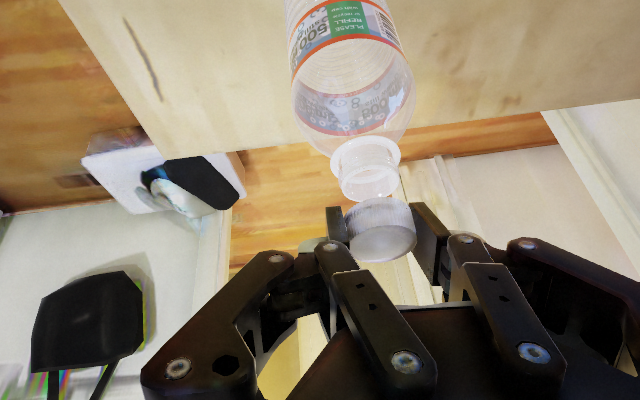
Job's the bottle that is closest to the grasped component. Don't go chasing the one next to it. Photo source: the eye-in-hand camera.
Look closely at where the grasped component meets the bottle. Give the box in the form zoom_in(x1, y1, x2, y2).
zoom_in(300, 150, 440, 290)
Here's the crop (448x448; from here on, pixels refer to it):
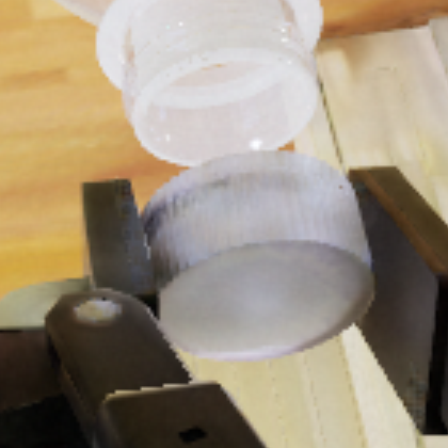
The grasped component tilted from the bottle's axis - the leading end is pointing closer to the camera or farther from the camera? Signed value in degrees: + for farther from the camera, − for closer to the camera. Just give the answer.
+5
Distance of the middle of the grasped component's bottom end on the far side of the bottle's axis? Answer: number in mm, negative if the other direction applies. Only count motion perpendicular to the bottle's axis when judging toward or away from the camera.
+12.0
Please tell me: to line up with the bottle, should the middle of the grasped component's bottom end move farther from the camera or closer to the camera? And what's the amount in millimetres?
Closer, 12.0 mm
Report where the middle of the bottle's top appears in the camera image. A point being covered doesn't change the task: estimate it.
(225, 115)
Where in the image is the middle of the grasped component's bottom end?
(245, 218)
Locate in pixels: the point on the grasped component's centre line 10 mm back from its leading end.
(258, 277)
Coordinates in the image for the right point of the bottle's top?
(318, 96)
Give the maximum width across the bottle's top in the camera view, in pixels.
186 px
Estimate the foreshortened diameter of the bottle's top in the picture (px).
107 px
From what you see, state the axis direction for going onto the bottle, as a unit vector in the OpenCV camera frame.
[-0.08, -0.82, 0.57]
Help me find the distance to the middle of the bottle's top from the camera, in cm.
16.3 cm
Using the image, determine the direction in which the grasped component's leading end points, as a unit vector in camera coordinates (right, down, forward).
[-0.07, -0.77, 0.64]
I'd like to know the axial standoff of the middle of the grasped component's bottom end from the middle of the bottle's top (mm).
9.3 mm
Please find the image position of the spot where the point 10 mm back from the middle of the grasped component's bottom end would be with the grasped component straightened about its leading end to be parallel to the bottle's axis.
(258, 280)
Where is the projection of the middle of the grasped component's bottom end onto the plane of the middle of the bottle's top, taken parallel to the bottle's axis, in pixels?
(234, 163)
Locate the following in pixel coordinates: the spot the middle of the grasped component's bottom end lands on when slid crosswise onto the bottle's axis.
(236, 171)
